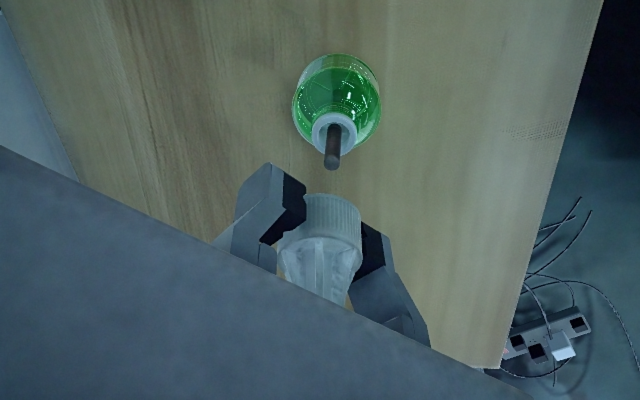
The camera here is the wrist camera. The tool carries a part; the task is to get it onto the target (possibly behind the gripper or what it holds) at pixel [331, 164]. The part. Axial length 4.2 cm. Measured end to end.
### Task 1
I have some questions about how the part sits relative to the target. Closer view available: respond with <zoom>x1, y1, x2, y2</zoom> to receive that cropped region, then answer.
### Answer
<zoom>240, 110, 430, 300</zoom>
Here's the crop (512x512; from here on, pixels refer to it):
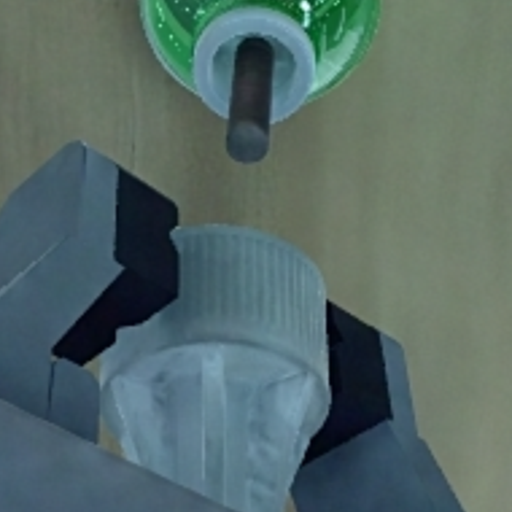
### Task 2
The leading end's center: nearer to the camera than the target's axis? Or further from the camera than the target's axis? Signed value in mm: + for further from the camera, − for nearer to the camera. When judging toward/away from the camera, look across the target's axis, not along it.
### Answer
0
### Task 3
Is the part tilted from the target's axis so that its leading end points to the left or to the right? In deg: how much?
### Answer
5° left
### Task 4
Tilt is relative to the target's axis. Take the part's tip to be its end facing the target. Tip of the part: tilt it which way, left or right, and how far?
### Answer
5° to the right
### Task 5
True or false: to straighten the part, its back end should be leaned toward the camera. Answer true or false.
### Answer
true
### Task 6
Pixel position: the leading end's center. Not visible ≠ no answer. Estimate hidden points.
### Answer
(213, 297)
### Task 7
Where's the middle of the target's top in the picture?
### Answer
(247, 146)
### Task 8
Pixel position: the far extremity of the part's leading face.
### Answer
(205, 363)
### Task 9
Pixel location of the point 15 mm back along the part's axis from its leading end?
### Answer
(214, 393)
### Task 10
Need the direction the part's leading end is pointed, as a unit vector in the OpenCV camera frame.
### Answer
[-0.01, -0.74, 0.67]
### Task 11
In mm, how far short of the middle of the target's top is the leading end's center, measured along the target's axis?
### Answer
38 mm
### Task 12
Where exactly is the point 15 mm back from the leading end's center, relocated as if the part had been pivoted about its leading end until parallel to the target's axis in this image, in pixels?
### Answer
(204, 375)
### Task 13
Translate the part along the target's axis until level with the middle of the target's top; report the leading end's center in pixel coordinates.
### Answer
(230, 145)
